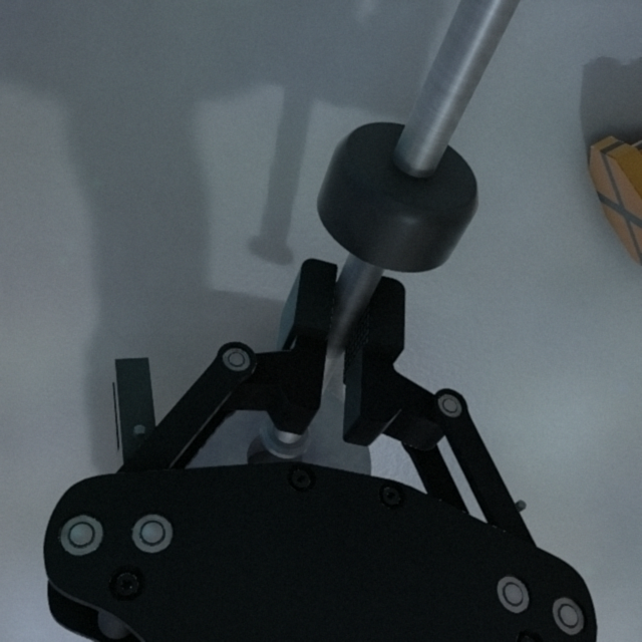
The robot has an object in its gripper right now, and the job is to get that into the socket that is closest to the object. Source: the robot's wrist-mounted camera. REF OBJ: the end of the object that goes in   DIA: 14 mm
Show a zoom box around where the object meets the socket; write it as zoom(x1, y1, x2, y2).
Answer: zoom(220, 400, 340, 520)
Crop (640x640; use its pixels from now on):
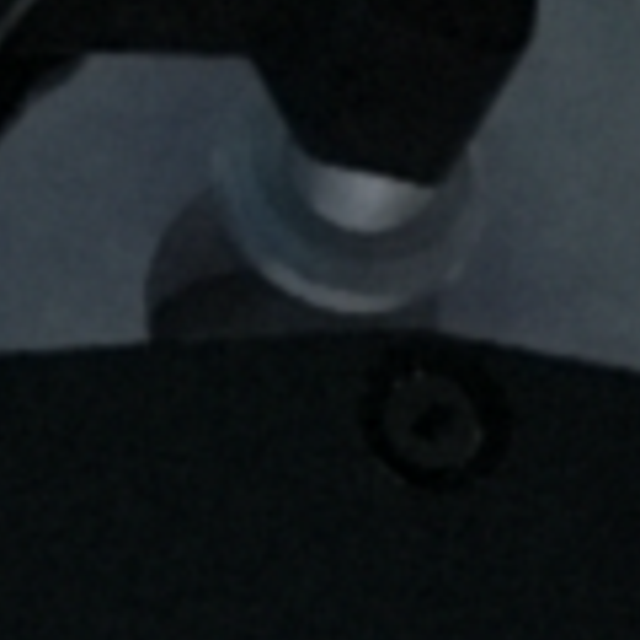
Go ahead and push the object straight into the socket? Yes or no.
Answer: No. Tilt the object's rear end 8.9° toward the viewer, pivoting on its leading end. Move the object 1 mm toward the viewer. Then slide it straight in.
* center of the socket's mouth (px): x=293, y=306
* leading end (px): x=341, y=201
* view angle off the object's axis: 34.8°
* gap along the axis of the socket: 12 mm
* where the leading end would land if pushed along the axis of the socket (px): x=303, y=295
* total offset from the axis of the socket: 1 mm
